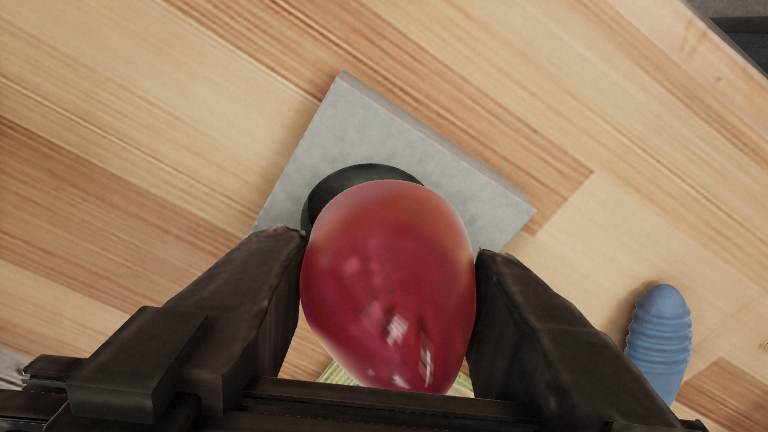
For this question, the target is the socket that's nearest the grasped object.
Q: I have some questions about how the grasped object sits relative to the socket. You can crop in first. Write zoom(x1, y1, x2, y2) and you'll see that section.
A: zoom(180, 40, 550, 410)
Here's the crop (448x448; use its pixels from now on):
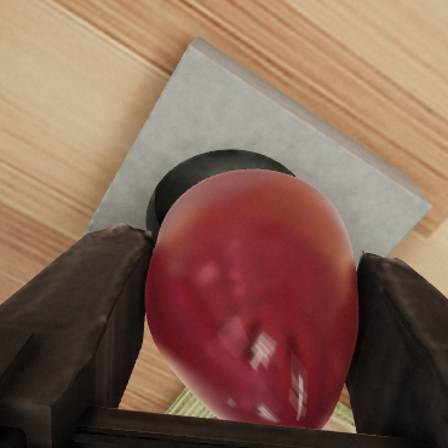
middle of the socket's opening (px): x=230, y=228
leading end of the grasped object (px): x=252, y=254
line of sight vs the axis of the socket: 28.3°
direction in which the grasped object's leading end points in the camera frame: [0.02, -0.45, 0.89]
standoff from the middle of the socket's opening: 16.8 mm
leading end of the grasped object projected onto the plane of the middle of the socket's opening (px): x=252, y=220
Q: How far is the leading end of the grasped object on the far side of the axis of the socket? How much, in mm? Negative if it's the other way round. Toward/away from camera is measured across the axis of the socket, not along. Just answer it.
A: -2.6
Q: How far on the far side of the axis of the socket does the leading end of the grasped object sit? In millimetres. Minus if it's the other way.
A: -2.6
